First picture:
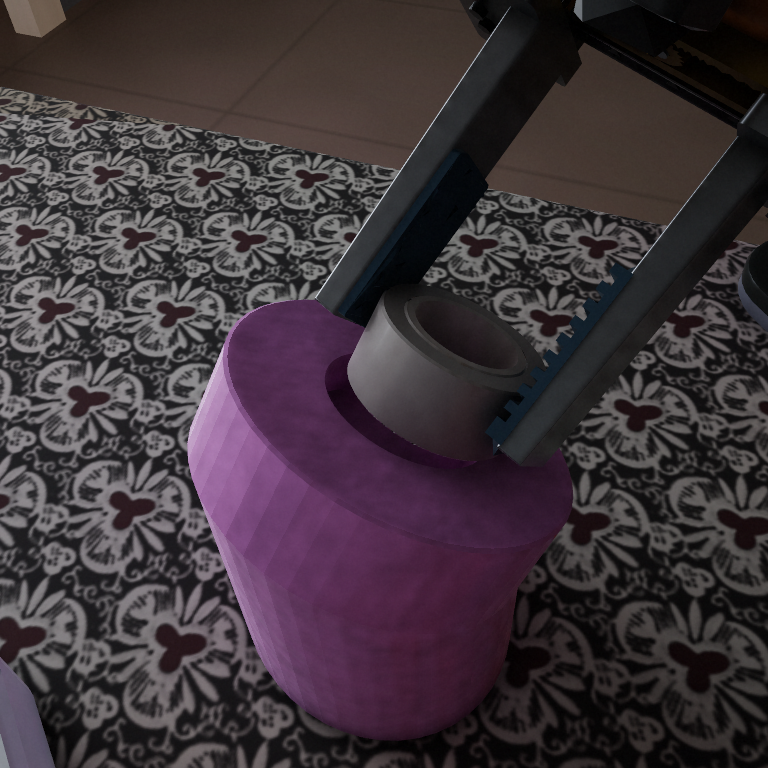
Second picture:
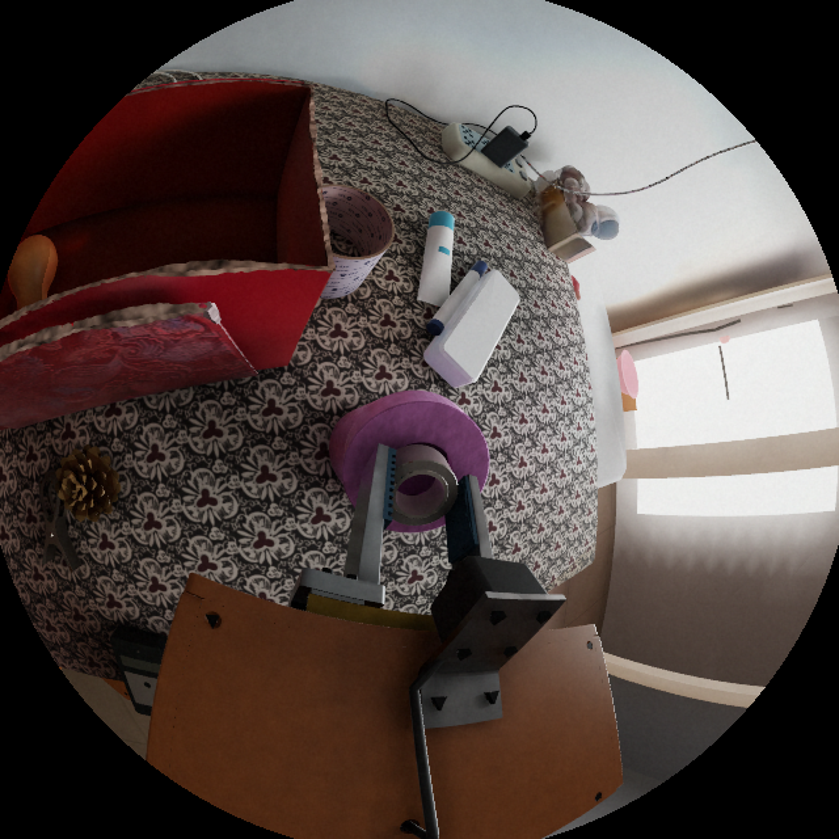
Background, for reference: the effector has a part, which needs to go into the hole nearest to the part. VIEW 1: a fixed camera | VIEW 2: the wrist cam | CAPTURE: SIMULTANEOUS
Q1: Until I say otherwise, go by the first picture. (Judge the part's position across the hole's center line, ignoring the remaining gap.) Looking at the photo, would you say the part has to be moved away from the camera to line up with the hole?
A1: Yes
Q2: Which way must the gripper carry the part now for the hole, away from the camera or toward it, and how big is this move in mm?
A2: Away from the camera, 1 mm.
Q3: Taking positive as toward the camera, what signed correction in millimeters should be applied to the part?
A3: -1 mm
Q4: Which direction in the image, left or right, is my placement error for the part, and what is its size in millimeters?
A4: Right, 4 mm
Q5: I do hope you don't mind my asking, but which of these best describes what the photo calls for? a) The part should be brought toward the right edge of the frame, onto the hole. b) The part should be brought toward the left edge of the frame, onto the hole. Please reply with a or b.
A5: b
